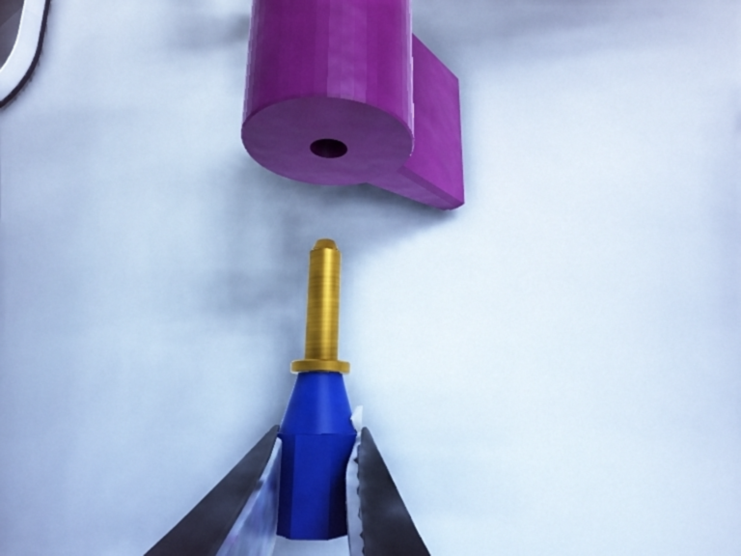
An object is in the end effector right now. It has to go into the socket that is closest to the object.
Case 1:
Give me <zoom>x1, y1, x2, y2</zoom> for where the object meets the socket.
<zoom>220, 120, 530, 430</zoom>
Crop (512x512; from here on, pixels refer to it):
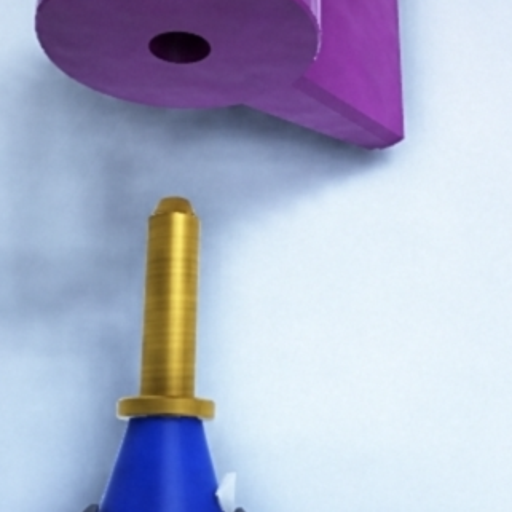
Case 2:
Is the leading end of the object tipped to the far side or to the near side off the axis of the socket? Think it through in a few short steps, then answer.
If it were straight, the object would be seen about 71° from end-on
It's seen about 70° from end-on
Its back end leans 71 - 70 = 1° to the near side, so its leading end points to the far side
Answer: Far side
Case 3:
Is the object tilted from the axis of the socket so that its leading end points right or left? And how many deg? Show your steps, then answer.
Leading end at [174, 200]
30 mm back along its center line: [167, 398]
If it were straight, that would be at [169, 398]
The difference has a component of 2.0 px left
At about 7.0 px/mm, that's 2.0 / 7.0 = 0.3 mm
Its back end leans asin(0.3 / 30) = 1° that way, so its leading end points right
Answer: 1° right
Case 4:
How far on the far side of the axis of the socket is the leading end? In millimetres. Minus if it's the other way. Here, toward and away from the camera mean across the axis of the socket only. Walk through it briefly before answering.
Leading end at [174, 200], socket at [179, 48]
Gap along the axis ≈ 17.2 mm
Pushed straight in, it lands at [178, 98]
Its miss has a component of 49.9 px to the far side
Scale that way ≈ 3.2 px/mm
Offset = 49.9 / 3.2 = 15.6 mm
Answer: +15.6
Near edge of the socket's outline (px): [180, 31]
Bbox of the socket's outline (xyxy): [148, 31, 210, 63]
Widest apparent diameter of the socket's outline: 62 px
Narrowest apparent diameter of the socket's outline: 32 px
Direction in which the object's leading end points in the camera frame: [0.01, -0.96, 0.27]
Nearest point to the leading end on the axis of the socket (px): [176, 163]
